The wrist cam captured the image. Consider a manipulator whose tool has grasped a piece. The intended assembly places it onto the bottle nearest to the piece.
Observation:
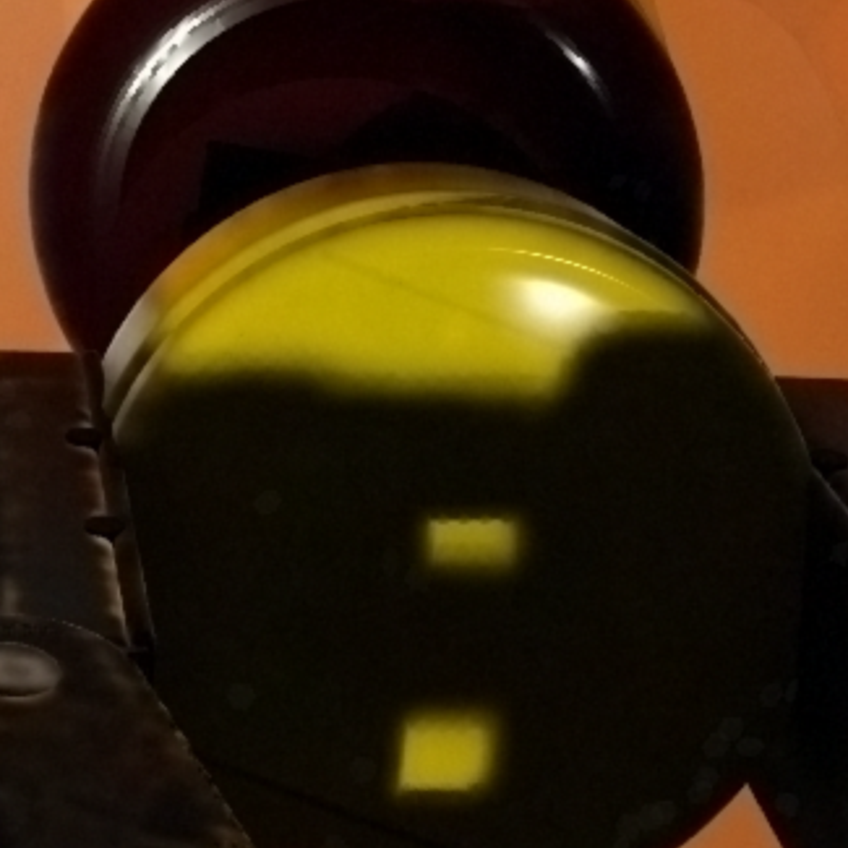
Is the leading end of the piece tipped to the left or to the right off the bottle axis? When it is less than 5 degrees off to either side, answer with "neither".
left

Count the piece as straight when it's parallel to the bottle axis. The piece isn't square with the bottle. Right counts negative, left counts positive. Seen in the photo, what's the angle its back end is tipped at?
-10.4°

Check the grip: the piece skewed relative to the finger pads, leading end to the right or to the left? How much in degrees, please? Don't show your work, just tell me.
1.0 degrees right

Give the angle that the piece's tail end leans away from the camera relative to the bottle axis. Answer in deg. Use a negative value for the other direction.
-5.5

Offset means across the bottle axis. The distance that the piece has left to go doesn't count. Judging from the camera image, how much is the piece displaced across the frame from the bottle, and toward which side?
5.2 mm toward the right

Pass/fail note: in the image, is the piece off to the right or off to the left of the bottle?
Off to the right

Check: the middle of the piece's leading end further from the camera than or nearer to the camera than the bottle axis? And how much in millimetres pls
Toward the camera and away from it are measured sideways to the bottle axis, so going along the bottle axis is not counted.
2.9 mm further

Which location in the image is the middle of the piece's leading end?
(411, 495)

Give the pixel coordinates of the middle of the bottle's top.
(343, 316)

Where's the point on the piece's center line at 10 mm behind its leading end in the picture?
(442, 552)

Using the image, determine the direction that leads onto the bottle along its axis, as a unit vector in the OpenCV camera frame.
[0.21, -0.22, 0.95]

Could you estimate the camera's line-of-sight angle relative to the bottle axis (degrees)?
19.0

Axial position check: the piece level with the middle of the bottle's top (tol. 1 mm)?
no

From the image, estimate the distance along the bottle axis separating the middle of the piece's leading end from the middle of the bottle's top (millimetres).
22.1

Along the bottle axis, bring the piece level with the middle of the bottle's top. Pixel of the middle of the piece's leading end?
(418, 367)

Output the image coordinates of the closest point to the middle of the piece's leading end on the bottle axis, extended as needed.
(327, 438)

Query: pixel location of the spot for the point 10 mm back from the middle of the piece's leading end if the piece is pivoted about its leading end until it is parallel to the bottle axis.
(408, 565)
